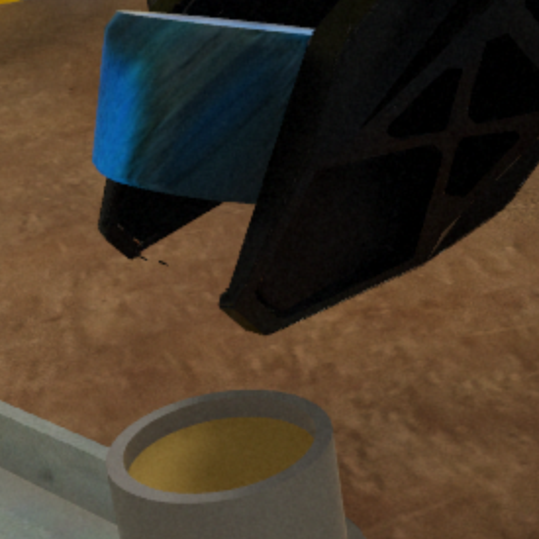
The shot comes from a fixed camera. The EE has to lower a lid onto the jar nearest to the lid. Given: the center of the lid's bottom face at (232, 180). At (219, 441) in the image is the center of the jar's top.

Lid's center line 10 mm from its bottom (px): (240, 97)
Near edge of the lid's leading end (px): (243, 204)
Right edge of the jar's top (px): (332, 422)
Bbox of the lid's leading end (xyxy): [91, 158, 370, 207]
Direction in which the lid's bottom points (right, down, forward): [-0.11, 0.99, 0.11]
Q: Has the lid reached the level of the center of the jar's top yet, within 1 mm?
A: No
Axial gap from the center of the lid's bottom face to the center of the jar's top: 28.9 mm
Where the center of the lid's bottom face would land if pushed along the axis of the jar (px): (264, 401)
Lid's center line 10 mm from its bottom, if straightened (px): (220, 99)
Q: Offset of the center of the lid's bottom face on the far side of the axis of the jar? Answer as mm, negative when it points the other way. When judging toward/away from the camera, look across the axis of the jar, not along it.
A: 8.6
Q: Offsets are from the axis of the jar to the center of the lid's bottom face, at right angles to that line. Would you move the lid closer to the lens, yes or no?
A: Yes
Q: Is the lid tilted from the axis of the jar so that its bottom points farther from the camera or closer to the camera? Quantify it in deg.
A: 8° closer
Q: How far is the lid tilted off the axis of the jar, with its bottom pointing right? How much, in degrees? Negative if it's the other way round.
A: -14
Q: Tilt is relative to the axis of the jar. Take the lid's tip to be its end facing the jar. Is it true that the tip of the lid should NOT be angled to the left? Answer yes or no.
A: yes
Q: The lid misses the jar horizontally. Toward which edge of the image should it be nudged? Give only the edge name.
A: left
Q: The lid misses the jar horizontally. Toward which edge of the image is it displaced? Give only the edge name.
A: right
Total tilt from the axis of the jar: 16°
